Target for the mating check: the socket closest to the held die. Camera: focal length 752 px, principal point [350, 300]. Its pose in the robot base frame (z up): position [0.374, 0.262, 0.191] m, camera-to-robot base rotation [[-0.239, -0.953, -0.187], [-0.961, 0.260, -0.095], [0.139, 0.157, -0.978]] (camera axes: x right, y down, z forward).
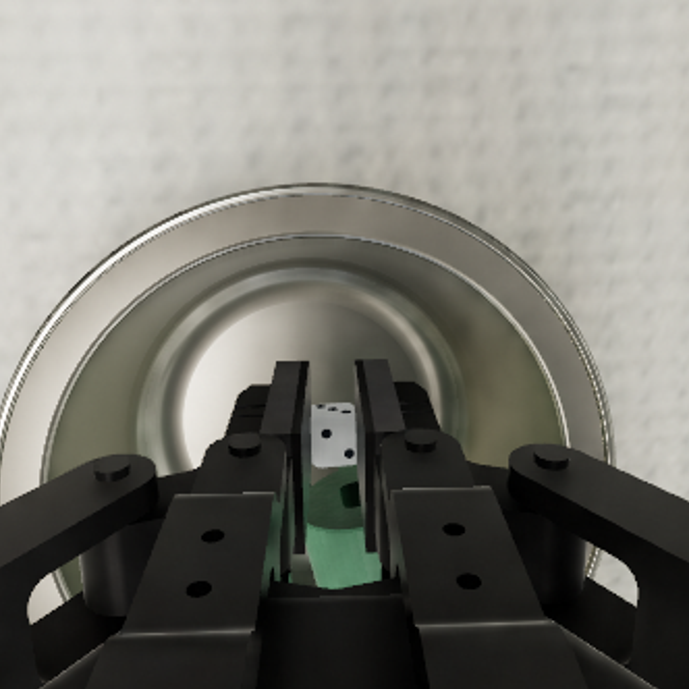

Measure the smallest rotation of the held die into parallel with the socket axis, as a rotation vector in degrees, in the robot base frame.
[0, 1, 13]
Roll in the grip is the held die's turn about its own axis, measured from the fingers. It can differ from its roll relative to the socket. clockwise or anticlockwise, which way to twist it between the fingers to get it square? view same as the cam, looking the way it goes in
clockwise
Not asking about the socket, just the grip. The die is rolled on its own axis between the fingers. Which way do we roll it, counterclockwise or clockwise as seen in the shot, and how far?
Clockwise, 9°
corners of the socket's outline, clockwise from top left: [337, 486], [390, 471], [401, 493], [344, 510]
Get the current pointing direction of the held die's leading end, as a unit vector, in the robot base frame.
[-0.97, 0.22, -0.02]
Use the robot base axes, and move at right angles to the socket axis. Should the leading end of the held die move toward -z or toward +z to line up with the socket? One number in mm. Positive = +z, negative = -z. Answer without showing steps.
-1.0
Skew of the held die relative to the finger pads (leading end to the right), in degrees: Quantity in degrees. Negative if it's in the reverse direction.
0
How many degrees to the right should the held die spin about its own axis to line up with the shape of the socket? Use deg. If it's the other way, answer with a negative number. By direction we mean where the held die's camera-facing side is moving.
-3
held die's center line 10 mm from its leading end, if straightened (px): [322, 416]
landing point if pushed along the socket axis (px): [344, 499]
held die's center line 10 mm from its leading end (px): [333, 414]
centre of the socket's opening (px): [368, 490]
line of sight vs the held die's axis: 68°
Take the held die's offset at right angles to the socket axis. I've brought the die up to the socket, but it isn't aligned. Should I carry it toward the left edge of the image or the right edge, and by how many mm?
The right edge, 5.5 mm
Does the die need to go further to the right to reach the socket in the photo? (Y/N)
Y
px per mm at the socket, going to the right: 4.6
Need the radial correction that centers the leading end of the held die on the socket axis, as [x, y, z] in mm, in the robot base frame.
[0.0, -5.5, -1.0]
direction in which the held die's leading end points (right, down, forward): [0.02, 0.98, 0.18]
